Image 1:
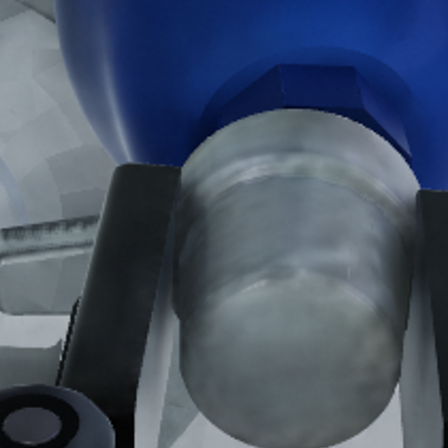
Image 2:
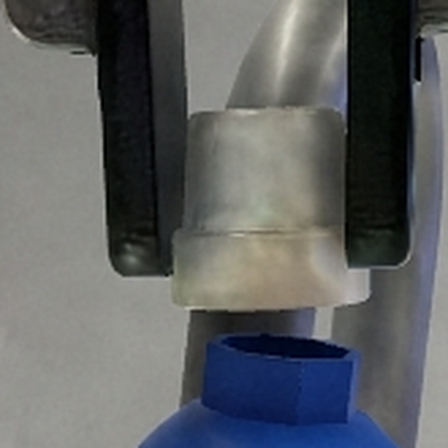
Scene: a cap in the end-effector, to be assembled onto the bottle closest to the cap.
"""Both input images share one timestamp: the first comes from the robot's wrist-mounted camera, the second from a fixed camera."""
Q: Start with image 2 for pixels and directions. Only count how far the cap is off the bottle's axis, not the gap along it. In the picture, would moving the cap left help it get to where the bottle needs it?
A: No

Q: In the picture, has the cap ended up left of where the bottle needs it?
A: Yes

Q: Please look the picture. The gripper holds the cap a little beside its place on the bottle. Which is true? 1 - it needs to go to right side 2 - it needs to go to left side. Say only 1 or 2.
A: 1

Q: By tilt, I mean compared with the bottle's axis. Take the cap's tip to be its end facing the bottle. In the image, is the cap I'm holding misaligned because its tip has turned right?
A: Yes
